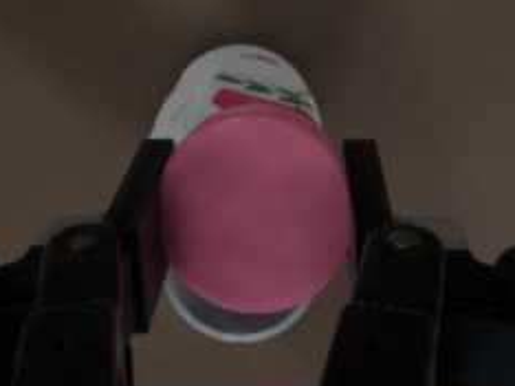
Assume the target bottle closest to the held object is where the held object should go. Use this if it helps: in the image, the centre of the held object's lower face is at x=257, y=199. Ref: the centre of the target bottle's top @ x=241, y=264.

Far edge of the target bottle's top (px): x=244, y=344
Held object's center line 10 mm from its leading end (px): x=254, y=211
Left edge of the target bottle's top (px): x=159, y=268
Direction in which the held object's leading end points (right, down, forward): [0.06, -0.01, 1.00]
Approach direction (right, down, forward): [-0.02, -0.03, 1.00]
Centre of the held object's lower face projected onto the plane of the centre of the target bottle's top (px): x=257, y=195
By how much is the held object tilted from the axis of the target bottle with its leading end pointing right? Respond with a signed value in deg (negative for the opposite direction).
5
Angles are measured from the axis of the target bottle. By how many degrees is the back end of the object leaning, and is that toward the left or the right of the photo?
5°, toward the left.
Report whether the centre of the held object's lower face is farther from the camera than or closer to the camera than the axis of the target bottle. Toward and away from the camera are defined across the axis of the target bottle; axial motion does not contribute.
Closer
